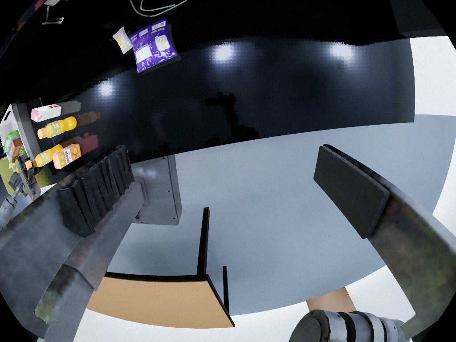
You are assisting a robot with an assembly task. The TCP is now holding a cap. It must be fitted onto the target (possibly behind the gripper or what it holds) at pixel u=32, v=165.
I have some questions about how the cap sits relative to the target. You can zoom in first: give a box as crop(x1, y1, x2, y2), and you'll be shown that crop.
crop(0, 110, 100, 210)
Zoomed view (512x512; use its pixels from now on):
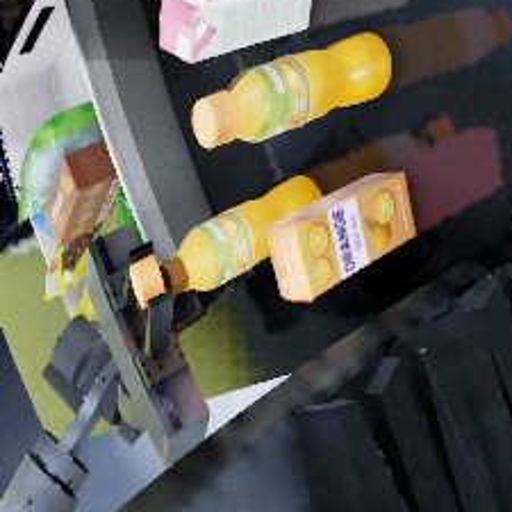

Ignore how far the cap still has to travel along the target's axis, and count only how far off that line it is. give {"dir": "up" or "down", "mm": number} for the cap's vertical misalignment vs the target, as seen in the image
{"dir": "up", "mm": 5}

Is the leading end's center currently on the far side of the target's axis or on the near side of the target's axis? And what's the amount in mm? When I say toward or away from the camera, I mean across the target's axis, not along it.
Unclear from this view: probably between 16 mm to the near side and 0 mm. A closer look or another angle would help.

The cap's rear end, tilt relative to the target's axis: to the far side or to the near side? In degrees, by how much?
Far side, 17°
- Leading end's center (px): (158, 276)
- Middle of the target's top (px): (164, 281)
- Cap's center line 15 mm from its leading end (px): (140, 285)
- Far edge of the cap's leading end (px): (155, 279)
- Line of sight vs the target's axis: 63°
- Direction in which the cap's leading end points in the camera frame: [0.26, -0.38, 0.89]
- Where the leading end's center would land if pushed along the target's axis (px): (165, 272)
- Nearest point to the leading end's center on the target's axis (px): (157, 285)
